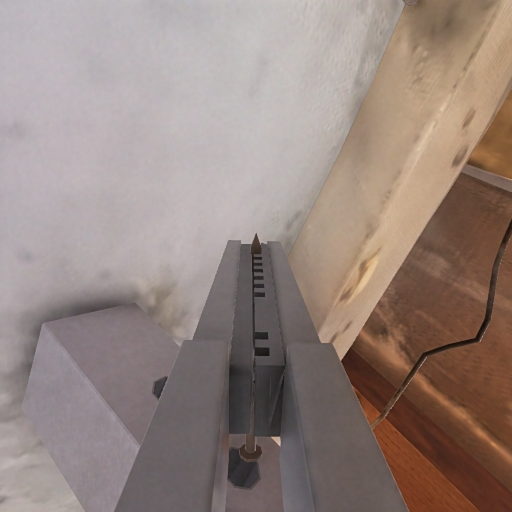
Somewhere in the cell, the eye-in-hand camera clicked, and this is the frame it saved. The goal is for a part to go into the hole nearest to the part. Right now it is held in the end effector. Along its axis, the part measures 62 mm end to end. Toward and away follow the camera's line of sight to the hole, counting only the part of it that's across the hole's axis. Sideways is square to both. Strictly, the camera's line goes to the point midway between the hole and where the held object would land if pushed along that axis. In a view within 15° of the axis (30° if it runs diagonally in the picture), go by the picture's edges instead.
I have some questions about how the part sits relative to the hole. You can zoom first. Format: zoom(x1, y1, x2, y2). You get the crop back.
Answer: zoom(190, 332, 370, 512)
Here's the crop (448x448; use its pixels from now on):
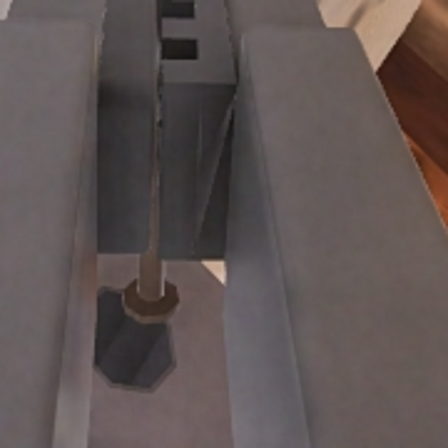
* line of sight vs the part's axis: 51 deg
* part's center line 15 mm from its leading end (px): [153, 180]

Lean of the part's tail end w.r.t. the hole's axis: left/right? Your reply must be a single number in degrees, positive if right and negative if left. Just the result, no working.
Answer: -25

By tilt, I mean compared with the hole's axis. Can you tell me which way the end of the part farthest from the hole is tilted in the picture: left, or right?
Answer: Left
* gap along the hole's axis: 0.0061 m
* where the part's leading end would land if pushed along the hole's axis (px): [129, 338]
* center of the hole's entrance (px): [126, 337]

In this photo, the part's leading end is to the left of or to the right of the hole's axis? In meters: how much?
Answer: 0.0004 m right
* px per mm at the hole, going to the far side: 7.3
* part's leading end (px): [150, 303]
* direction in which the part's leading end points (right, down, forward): [-0.03, 0.99, 0.17]
